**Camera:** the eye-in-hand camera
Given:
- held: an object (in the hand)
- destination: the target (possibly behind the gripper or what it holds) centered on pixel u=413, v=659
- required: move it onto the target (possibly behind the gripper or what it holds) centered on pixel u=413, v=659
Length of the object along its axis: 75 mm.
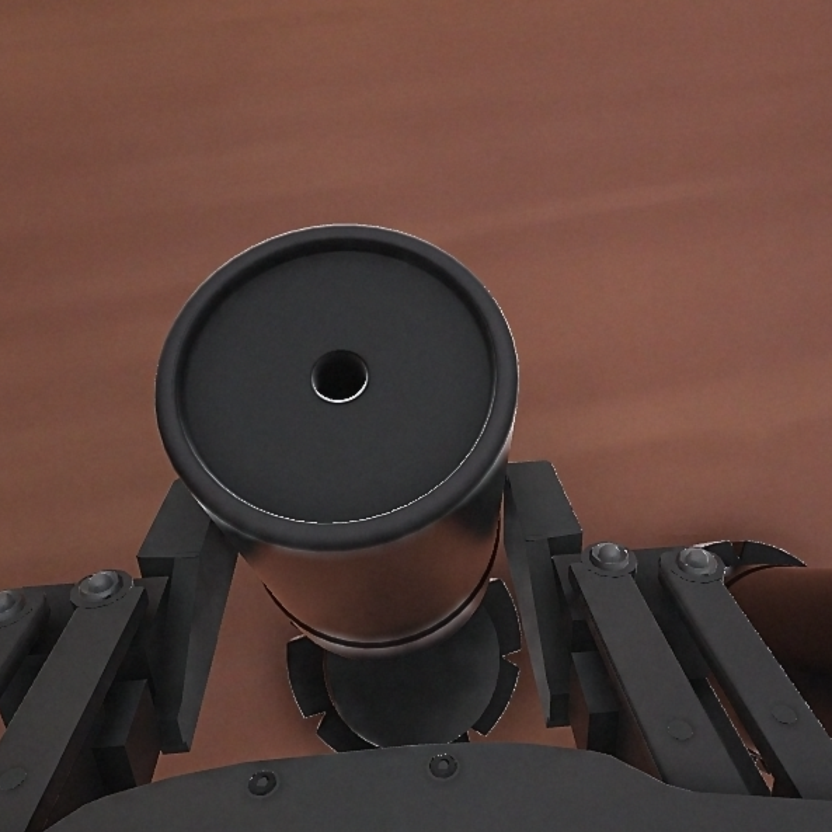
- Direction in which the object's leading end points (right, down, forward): [-0.02, 0.43, 0.90]

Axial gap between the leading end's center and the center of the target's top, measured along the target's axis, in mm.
Hard to tell when looking along the axis: about 7 to 25 mm. A side view would settle it.
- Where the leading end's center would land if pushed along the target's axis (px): x=382, y=548

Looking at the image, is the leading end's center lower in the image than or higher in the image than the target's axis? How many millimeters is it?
Higher, 21.9 mm

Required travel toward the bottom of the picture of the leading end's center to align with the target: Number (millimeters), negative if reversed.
+21.9

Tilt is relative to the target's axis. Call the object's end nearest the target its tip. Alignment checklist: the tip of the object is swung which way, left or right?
right

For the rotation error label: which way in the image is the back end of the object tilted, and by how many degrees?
Left, 5°
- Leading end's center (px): x=383, y=546

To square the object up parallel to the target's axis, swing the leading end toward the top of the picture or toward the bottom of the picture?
Up

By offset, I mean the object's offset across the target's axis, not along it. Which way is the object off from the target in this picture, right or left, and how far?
Left, 6.7 mm

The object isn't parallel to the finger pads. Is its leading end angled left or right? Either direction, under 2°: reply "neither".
Right
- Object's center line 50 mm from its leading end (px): x=358, y=451
